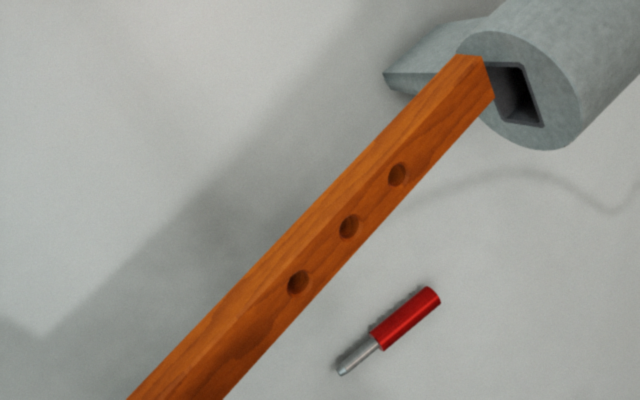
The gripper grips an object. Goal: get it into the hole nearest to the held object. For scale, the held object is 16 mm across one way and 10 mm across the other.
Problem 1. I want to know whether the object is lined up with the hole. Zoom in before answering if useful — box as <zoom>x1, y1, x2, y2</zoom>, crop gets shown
<zoom>340, 0, 620, 280</zoom>
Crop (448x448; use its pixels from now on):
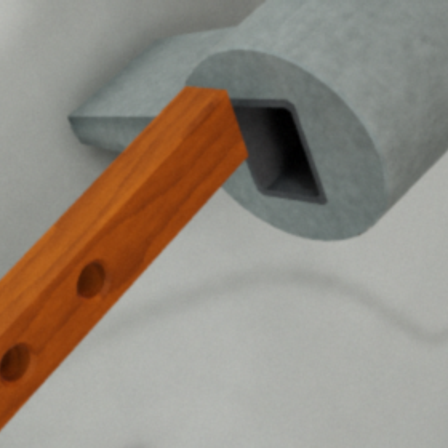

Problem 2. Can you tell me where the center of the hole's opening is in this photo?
(274, 151)

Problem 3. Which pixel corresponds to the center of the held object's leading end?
(218, 120)

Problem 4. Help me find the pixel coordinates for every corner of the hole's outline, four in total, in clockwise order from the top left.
(228, 105), (289, 108), (321, 197), (261, 188)

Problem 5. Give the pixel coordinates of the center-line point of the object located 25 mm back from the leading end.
(135, 209)

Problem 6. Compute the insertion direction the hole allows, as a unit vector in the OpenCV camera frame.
[0.73, -0.66, 0.19]

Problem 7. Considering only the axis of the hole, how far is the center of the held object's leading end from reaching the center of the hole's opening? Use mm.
8 mm

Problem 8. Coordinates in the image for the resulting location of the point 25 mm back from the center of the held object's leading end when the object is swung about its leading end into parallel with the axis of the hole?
(127, 203)

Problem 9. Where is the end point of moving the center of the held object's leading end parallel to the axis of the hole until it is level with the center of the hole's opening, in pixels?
(247, 93)

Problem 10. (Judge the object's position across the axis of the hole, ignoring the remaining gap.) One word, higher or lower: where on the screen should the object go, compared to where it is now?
lower

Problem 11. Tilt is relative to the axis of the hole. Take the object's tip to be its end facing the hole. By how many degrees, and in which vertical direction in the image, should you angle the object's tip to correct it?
4° down

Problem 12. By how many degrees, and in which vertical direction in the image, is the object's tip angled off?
4° up

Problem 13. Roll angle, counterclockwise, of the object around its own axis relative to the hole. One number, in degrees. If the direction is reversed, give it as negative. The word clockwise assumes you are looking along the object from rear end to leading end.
-7

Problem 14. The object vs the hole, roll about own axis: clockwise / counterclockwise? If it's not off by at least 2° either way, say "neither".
clockwise

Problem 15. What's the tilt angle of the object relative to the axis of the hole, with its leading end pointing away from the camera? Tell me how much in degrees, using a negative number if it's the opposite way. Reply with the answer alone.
1

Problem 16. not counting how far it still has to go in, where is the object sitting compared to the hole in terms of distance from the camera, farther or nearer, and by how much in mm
nearer, 7 mm

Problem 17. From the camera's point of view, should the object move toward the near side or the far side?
Toward the far side.
